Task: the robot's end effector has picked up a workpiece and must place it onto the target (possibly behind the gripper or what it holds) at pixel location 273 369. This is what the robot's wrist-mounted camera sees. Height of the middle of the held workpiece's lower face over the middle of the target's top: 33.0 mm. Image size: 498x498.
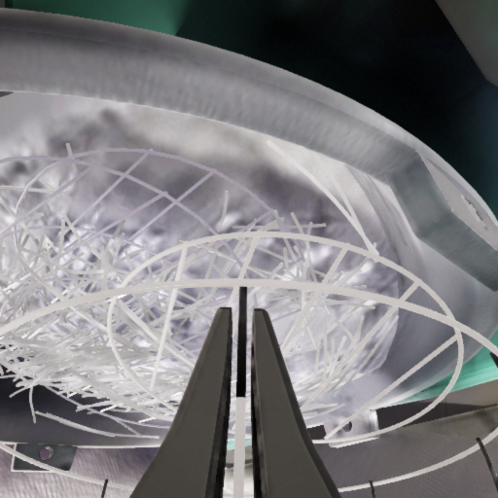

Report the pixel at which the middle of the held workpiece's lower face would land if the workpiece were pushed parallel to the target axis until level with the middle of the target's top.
(246, 377)
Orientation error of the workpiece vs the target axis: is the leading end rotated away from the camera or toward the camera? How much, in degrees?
Toward, 4 degrees
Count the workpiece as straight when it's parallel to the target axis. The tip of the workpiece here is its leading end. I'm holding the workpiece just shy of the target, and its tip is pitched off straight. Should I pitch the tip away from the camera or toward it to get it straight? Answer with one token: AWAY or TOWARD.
AWAY
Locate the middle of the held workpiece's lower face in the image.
(237, 436)
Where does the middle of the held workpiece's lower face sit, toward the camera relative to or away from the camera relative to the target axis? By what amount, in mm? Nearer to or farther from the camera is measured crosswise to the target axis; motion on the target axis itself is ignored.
Away, 12 mm
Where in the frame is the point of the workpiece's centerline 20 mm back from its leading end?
(235, 482)
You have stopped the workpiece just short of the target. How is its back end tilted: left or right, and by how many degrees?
Right, 7°
